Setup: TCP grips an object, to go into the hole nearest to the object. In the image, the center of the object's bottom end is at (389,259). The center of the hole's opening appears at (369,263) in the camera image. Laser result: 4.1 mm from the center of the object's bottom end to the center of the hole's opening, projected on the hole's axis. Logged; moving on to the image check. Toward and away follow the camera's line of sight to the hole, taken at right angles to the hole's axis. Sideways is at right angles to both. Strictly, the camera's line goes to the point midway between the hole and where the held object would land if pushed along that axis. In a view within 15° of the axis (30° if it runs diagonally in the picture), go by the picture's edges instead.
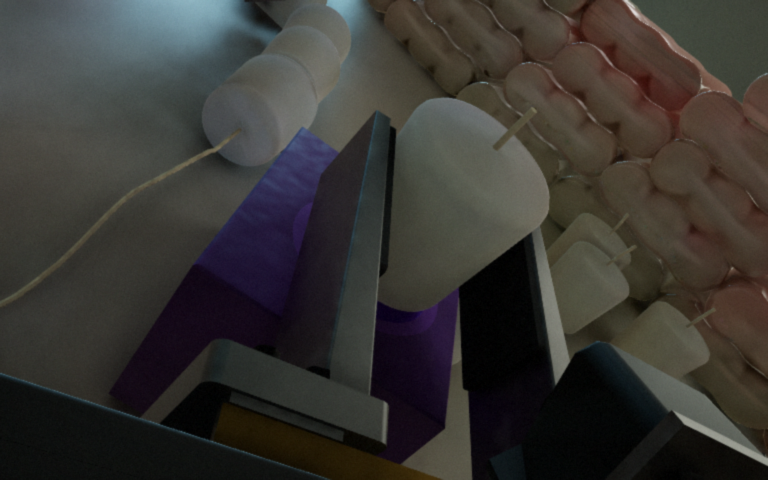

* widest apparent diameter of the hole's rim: 144 px
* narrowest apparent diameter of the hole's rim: 79 px
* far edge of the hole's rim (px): (393,237)
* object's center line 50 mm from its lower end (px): (511,131)
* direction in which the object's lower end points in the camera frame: [-0.53, 0.58, 0.62]
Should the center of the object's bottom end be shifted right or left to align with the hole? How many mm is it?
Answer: left, 3.4 mm
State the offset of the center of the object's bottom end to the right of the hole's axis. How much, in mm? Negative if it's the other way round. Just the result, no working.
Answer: 3.4
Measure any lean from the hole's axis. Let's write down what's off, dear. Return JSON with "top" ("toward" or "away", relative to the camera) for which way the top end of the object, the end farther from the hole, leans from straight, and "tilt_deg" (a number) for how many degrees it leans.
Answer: {"top": "toward", "tilt_deg": 8}
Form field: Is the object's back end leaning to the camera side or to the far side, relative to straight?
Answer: The back end leans 8° to the camera side.
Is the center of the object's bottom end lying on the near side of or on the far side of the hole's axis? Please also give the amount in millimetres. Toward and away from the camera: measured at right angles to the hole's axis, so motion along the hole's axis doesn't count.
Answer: far side, 1.7 mm
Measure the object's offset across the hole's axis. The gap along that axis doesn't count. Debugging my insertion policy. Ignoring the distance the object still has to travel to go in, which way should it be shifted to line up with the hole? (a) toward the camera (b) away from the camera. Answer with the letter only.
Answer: a
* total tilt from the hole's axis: 8°
